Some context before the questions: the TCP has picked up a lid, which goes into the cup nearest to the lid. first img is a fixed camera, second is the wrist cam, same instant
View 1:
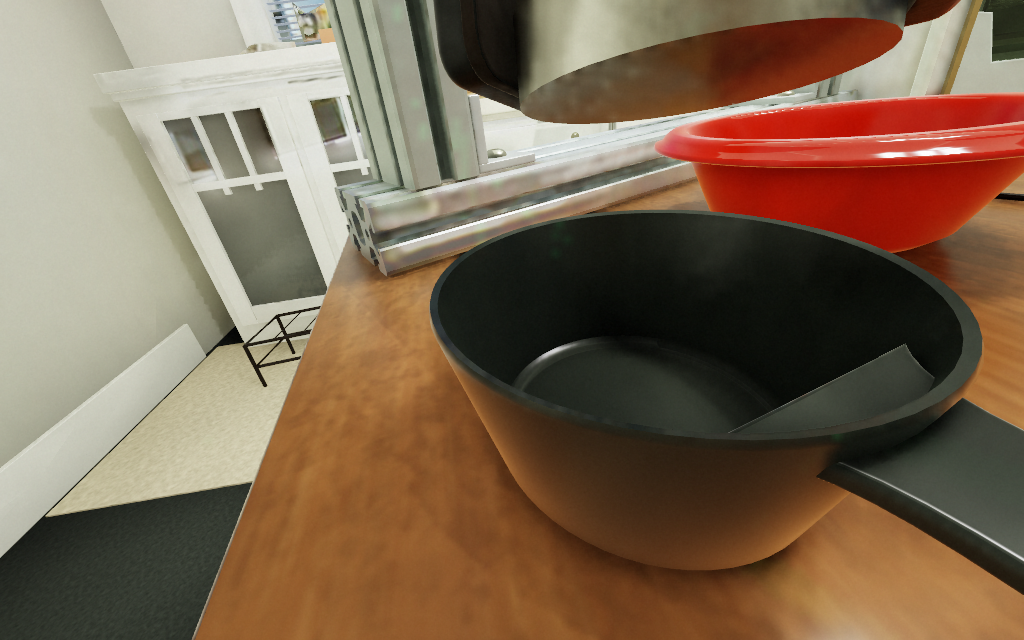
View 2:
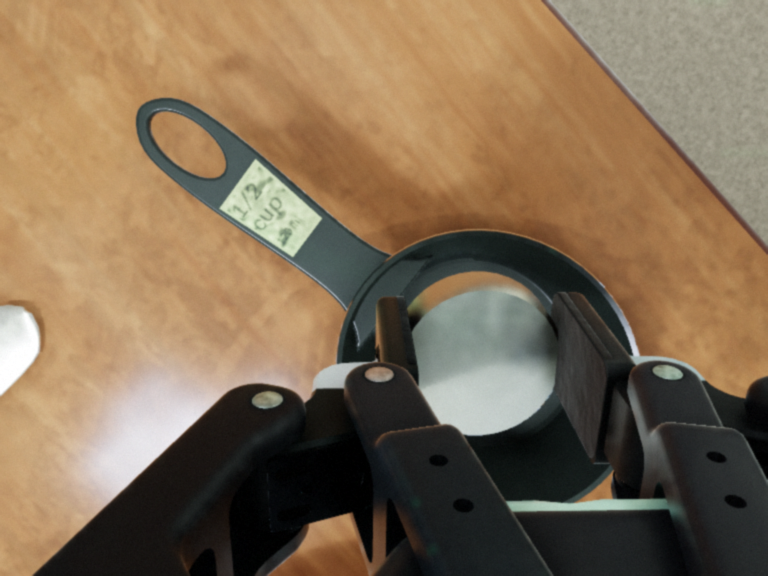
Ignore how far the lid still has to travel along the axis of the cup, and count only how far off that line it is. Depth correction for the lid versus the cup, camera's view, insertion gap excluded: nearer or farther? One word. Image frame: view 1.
farther

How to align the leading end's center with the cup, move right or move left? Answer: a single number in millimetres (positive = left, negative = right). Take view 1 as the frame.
4

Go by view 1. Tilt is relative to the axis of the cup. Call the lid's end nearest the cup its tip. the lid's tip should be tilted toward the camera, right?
no

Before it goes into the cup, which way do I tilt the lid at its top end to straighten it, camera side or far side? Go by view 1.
Camera side

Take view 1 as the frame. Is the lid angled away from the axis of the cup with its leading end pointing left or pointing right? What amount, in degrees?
Right, 2 degrees

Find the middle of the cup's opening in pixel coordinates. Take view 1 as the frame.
x=642, y=270

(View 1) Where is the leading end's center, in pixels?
x=680, y=90

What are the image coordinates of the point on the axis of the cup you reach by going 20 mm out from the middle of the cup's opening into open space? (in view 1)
x=646, y=160

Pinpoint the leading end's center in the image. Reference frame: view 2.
x=473, y=346

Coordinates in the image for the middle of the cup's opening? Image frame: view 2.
x=489, y=379

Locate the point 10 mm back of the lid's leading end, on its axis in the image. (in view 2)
x=480, y=364

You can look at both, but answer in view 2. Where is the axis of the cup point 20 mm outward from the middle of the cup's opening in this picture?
x=497, y=400

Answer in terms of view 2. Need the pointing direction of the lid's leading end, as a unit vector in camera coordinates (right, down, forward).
[-0.04, -0.33, 0.94]

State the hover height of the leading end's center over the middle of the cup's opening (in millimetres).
30 mm

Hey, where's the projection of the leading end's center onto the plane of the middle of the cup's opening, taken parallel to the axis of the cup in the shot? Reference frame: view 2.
x=464, y=323

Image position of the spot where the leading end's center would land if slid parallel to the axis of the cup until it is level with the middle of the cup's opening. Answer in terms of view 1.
x=665, y=314
